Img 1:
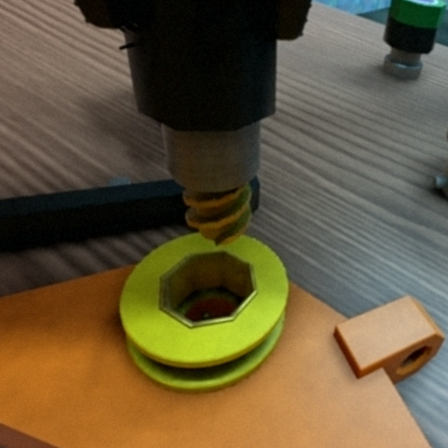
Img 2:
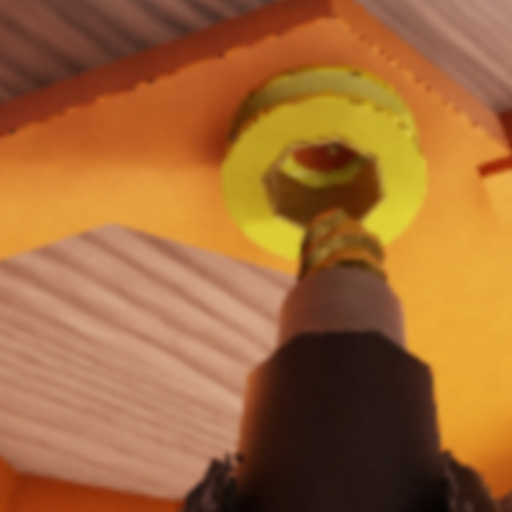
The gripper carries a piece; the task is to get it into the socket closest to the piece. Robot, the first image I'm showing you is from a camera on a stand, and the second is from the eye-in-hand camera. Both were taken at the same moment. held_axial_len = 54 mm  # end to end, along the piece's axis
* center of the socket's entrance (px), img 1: (209, 284)
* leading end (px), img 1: (220, 228)
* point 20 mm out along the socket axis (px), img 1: (207, 215)
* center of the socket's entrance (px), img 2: (325, 189)
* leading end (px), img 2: (342, 237)
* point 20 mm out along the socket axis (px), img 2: (328, 276)
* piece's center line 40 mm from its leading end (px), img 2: (340, 495)
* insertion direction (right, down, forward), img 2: [-0.07, -0.55, 0.83]
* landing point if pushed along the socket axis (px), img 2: (338, 177)
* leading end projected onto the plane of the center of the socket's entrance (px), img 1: (220, 275)

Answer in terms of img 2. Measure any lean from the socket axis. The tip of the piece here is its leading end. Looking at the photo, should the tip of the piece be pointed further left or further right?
It should be pointed further left.

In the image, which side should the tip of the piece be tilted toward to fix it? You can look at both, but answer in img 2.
Left

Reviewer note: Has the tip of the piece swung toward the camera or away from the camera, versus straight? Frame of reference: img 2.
The tip has swung 2.3° away from the camera.

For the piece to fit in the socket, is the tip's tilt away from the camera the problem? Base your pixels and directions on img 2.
Yes

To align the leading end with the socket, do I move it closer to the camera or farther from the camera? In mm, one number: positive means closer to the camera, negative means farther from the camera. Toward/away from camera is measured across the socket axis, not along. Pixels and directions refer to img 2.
-2.2

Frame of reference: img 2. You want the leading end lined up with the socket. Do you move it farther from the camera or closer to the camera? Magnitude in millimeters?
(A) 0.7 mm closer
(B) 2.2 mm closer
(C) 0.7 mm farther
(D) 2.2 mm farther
D

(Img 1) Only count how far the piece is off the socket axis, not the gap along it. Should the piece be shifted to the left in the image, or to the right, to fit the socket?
It should be shifted to the left.

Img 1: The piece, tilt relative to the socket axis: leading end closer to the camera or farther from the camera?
closer
